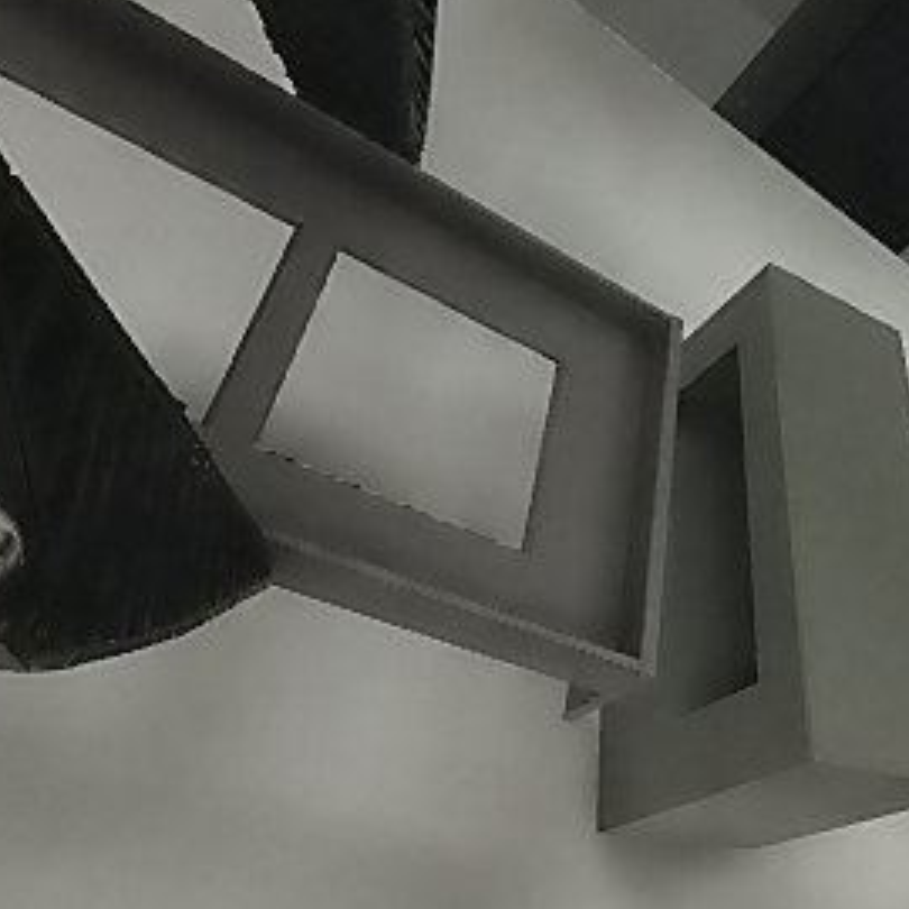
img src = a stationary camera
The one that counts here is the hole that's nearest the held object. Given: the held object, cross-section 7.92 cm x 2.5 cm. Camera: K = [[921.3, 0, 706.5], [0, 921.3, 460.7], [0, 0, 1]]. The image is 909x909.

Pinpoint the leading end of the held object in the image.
(633, 503)
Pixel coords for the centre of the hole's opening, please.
(708, 519)
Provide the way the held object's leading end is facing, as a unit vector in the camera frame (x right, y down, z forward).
[0.79, 0.40, 0.47]
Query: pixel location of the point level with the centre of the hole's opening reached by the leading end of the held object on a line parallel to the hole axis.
(741, 538)
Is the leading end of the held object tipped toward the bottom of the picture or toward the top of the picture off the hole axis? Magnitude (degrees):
6 degrees down
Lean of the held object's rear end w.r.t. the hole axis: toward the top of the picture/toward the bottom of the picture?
up
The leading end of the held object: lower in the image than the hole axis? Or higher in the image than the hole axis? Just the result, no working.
lower
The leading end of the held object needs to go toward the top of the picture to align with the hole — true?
yes
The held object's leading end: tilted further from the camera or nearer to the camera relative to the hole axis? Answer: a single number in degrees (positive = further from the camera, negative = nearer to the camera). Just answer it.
-3
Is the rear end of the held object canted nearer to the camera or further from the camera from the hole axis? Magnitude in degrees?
3 degrees further
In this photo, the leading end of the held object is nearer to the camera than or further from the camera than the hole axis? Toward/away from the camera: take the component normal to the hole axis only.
nearer
